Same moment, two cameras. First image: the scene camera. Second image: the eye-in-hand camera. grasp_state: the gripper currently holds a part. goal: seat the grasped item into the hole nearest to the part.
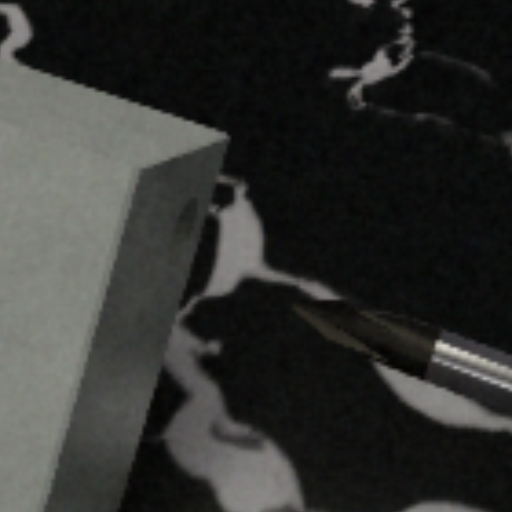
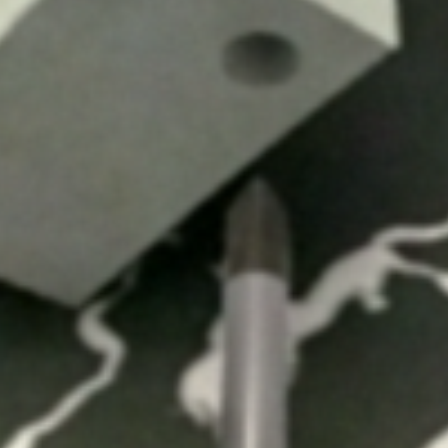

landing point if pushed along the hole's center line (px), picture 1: (180, 261)
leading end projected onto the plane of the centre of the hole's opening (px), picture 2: (259, 94)
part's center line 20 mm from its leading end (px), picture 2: (255, 321)
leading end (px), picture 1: (295, 303)
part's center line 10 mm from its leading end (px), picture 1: (380, 335)
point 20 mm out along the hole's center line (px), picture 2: (259, 187)
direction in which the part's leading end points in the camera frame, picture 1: [-0.91, -0.34, 0.25]
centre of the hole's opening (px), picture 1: (182, 232)
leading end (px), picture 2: (258, 181)
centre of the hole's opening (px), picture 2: (260, 59)
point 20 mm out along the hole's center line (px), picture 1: (354, 293)
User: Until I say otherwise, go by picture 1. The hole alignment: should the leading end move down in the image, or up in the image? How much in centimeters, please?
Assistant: up, 0.32 cm
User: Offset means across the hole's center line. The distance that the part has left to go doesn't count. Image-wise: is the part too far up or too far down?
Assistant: Too far down
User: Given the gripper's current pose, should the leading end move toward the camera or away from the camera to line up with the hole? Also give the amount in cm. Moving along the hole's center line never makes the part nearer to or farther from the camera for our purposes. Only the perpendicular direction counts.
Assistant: toward, 0.42 cm
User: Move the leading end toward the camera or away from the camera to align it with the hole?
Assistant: toward
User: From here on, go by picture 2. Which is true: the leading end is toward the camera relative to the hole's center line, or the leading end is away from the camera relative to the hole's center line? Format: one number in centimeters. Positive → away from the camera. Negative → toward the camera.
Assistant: 0.53
